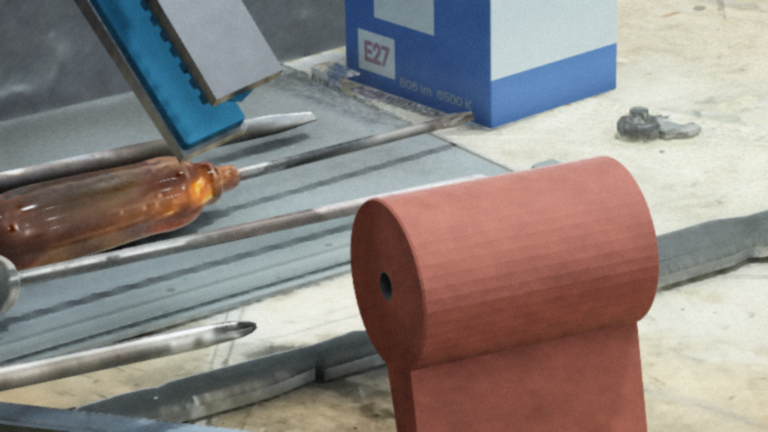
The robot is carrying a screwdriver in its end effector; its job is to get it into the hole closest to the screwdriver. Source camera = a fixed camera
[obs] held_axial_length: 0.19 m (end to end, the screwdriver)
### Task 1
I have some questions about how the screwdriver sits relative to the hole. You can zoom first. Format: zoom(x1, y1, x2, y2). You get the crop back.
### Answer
zoom(40, 22, 450, 432)
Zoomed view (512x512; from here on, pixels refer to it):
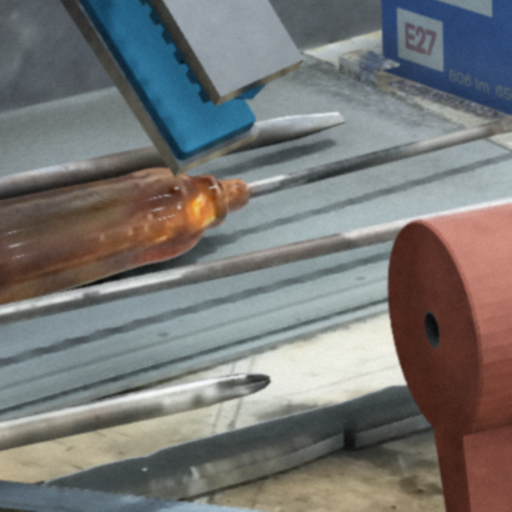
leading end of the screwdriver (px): (270, 378)
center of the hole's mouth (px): (432, 329)
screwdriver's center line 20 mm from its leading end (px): (166, 400)
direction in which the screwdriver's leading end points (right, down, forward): [0.88, -0.17, 0.44]
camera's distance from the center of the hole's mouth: 55.9 cm
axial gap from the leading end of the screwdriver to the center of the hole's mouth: 0.0330 m
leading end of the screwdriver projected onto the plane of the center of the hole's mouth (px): (437, 344)
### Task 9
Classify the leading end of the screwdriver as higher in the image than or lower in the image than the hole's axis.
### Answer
lower
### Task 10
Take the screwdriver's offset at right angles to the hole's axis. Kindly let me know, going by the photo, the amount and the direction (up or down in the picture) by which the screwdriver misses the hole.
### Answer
Down, 2.9 mm
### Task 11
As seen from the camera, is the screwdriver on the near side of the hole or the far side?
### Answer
near
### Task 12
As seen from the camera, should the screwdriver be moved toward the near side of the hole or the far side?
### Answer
far
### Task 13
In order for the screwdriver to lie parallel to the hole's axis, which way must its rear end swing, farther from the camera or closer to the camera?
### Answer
farther
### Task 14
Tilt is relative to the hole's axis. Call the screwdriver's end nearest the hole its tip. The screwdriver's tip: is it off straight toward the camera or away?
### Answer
Away, by 3°.
